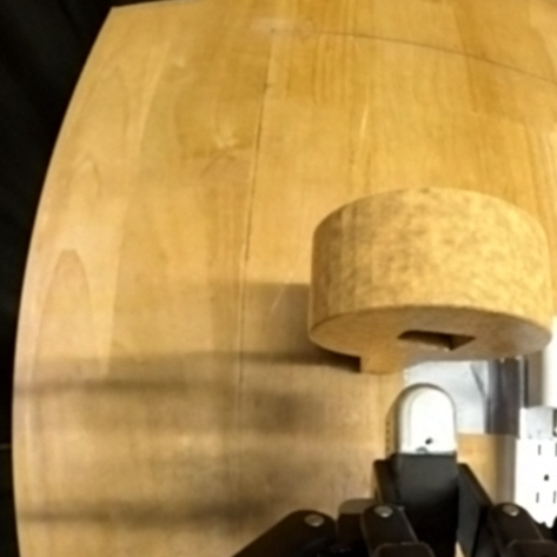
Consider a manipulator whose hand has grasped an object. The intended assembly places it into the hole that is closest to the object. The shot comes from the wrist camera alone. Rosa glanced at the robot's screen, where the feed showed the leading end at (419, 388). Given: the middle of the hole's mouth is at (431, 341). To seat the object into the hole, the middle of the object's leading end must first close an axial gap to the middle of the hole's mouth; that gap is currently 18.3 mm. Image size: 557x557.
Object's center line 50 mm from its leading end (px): (419, 524)
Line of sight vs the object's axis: 75°
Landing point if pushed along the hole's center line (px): (419, 340)

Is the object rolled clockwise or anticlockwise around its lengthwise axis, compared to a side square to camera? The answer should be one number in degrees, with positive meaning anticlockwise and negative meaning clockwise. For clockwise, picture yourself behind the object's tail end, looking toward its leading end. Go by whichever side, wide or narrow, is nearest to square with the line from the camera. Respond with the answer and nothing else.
-12

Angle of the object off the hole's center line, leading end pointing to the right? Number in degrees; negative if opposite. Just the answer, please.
-1

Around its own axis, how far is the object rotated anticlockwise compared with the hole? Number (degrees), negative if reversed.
7

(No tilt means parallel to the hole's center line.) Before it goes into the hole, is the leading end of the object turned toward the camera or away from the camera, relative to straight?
away

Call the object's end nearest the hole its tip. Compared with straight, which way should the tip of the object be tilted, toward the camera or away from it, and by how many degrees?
Toward the camera, 9°

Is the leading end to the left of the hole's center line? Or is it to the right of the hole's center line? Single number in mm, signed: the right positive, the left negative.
-4.3

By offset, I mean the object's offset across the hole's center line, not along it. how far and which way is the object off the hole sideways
4.3 mm left
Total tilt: 9°
